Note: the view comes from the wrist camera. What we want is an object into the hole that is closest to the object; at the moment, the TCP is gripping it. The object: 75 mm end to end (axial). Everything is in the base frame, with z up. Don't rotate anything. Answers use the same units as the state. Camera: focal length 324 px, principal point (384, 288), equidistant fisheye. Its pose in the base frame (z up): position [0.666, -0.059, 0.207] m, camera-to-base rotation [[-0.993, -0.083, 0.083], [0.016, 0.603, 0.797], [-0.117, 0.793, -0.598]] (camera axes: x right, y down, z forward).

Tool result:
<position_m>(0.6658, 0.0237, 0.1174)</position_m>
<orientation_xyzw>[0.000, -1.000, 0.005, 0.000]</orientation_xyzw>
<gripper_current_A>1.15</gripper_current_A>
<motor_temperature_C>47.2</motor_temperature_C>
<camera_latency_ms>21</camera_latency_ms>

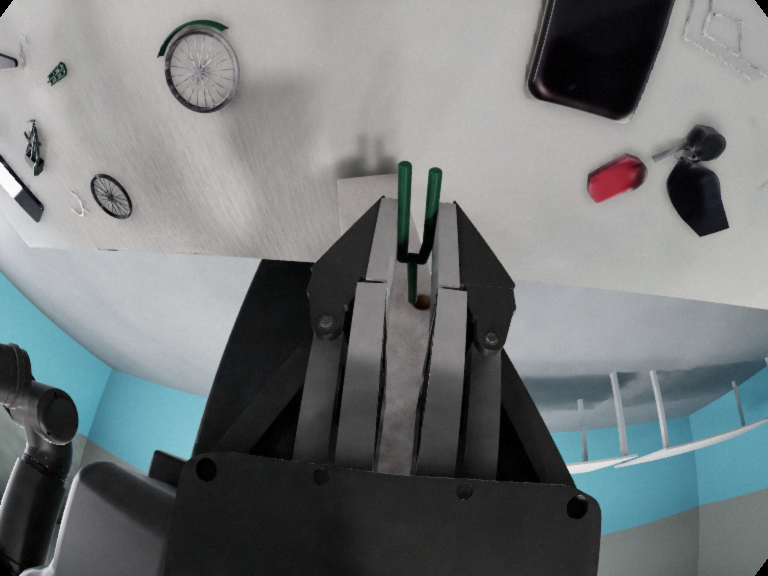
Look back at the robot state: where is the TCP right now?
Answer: (0.6658, 0.0237, 0.1174)
